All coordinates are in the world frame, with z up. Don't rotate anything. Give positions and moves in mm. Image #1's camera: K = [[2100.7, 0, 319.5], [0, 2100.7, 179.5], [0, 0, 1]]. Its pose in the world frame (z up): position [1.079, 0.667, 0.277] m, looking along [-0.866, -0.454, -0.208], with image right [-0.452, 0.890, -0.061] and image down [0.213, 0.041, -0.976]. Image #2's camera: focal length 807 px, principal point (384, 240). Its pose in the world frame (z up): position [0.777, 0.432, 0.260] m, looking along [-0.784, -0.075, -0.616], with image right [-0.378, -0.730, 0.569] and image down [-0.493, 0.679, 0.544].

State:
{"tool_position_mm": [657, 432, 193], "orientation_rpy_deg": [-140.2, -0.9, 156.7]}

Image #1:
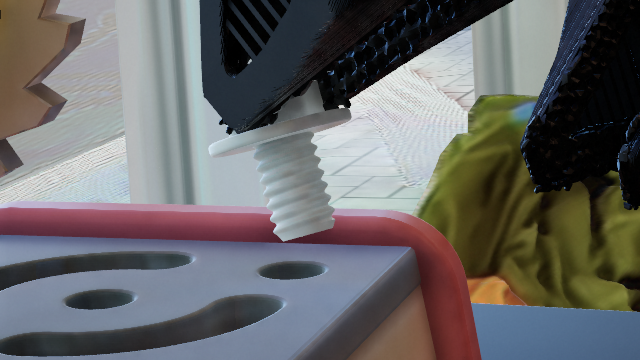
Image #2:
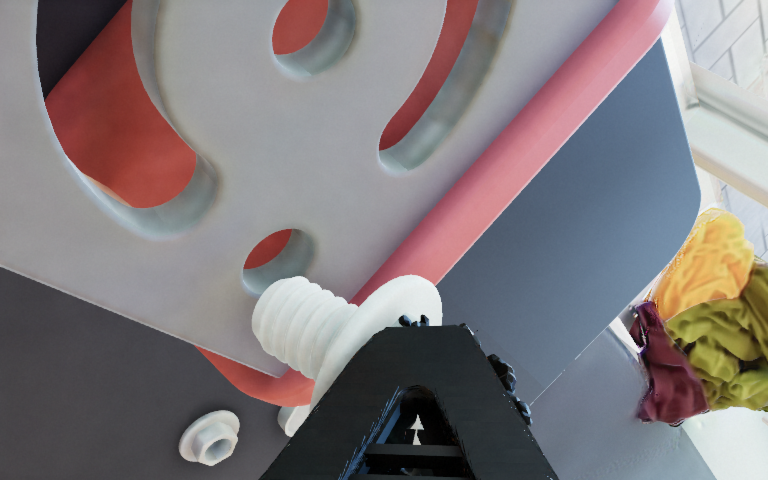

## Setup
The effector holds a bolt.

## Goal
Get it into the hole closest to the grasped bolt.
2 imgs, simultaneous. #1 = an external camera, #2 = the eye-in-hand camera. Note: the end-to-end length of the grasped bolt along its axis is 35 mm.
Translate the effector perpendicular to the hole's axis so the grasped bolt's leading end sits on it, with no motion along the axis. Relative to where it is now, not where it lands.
[-2, -6, 0]
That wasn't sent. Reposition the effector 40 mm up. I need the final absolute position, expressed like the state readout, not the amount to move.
[657, 432, 233]
